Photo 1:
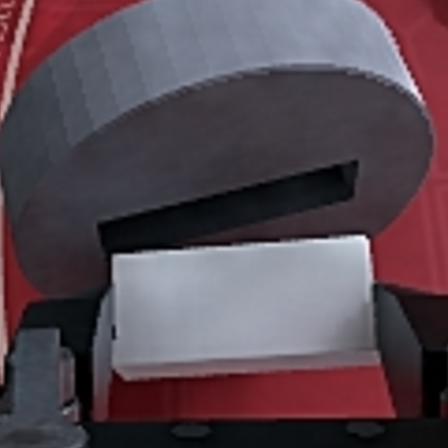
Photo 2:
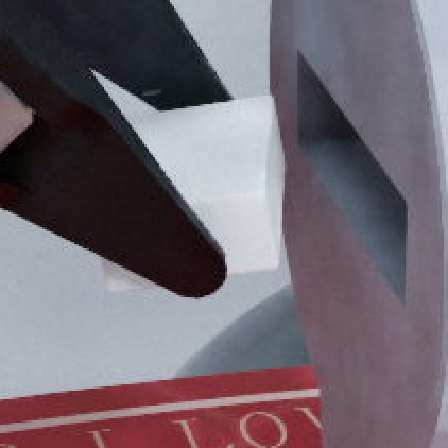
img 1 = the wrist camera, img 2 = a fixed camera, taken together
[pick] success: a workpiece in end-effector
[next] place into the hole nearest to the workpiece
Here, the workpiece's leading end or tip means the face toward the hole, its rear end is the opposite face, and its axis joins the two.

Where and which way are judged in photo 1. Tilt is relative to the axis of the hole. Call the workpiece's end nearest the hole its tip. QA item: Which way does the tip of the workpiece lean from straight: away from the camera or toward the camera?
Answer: The tip leans 8.1° toward the camera.
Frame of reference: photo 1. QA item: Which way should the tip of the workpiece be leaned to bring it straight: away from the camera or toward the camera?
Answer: The tip should be leaned 8.1° away from the camera.
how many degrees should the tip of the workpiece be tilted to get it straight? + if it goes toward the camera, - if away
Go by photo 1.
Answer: -8.1°
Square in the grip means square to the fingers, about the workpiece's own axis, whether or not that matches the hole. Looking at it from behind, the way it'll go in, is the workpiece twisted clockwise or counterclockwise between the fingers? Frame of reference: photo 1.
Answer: counterclockwise
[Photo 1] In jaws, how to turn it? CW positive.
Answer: +10.2°
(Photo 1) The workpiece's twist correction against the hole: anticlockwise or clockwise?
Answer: The twist correction is clockwise.
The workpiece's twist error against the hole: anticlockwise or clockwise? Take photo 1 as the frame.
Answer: The twist error is anticlockwise.
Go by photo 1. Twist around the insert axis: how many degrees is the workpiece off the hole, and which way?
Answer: 10.3°, counterclockwise
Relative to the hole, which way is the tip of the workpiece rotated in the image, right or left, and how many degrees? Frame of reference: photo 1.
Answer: Right, 15.8 degrees
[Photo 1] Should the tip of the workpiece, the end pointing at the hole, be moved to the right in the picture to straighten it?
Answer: No
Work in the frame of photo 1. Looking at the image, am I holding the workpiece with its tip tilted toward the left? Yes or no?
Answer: No
